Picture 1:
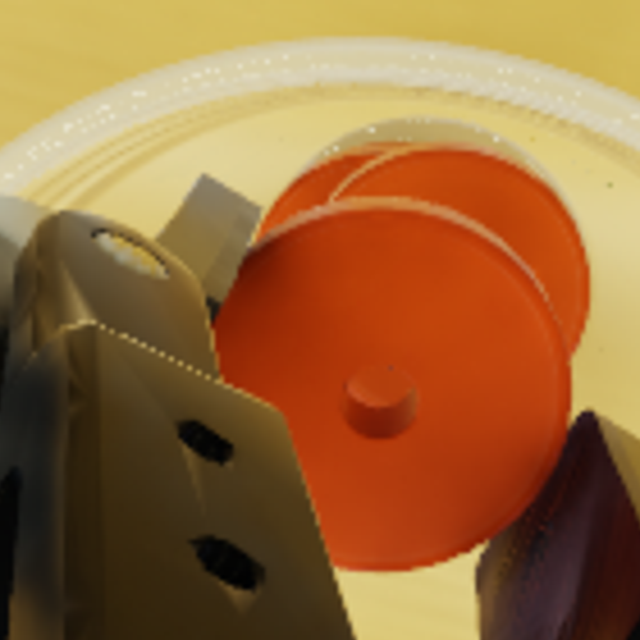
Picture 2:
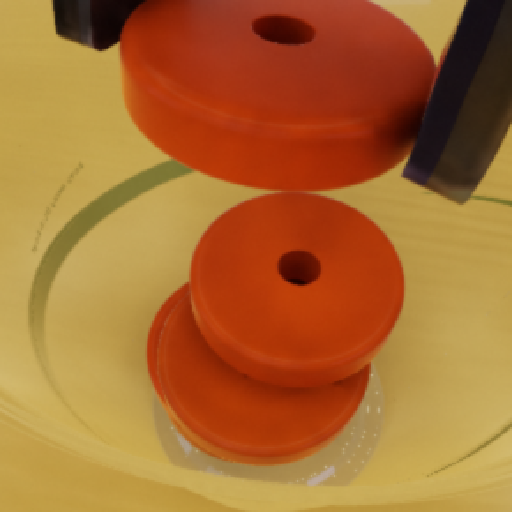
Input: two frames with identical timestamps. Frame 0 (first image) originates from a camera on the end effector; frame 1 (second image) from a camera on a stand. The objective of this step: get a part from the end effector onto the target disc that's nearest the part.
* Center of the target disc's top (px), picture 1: (443, 297)
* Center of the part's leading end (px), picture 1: (378, 373)
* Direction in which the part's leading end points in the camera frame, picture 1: [0.00, -0.28, 0.96]
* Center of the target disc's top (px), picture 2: (299, 266)
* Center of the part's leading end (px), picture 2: (274, 92)
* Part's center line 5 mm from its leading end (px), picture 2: (279, 59)
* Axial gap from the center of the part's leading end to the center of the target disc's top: 35 mm
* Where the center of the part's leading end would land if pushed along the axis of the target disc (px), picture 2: (264, 258)
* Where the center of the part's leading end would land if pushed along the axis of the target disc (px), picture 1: (397, 280)
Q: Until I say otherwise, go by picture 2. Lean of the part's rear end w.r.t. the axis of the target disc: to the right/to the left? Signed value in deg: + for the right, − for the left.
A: +4
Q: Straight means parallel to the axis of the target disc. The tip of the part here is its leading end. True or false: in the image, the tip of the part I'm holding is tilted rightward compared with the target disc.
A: False
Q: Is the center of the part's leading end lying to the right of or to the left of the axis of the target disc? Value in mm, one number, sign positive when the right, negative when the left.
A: -6
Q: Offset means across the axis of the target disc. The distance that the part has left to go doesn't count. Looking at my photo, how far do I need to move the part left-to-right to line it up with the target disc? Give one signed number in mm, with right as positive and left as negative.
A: +6 mm
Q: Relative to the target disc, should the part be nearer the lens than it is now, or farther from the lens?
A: Nearer
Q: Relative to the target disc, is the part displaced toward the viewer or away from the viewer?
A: Away from the viewer
